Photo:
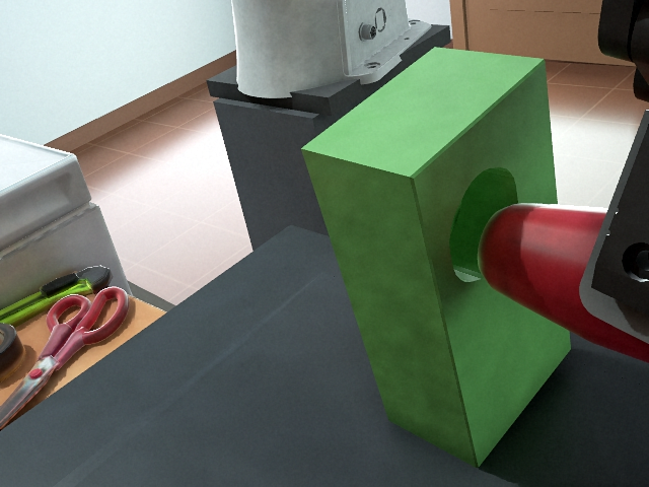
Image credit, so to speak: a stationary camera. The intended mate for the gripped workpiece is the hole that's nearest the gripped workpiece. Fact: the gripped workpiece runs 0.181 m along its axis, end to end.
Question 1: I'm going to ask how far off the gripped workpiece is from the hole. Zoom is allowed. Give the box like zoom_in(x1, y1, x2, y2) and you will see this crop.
zoom_in(399, 70, 649, 320)
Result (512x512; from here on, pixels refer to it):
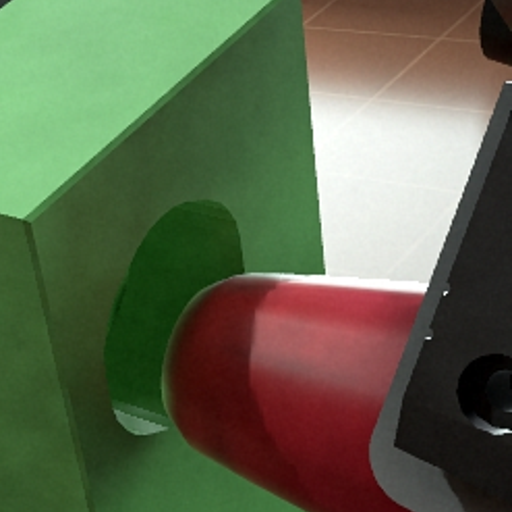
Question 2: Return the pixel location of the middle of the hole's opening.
(177, 318)
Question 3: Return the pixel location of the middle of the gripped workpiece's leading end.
(193, 353)
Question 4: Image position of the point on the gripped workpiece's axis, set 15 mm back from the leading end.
(312, 387)
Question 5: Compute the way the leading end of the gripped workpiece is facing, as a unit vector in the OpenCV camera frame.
[-0.71, -0.24, 0.67]
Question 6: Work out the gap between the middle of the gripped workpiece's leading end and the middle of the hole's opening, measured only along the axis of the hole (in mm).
3.0
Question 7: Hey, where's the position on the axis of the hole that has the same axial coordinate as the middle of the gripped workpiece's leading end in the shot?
(200, 325)
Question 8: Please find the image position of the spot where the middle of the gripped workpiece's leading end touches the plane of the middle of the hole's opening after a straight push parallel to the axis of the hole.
(171, 346)
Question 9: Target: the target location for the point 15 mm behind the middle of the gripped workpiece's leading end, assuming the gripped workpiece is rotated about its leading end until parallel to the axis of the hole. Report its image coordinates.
(311, 389)
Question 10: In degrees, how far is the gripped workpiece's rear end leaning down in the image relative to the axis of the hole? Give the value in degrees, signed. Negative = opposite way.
-1
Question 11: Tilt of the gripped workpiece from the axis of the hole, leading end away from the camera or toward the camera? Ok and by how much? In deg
0°
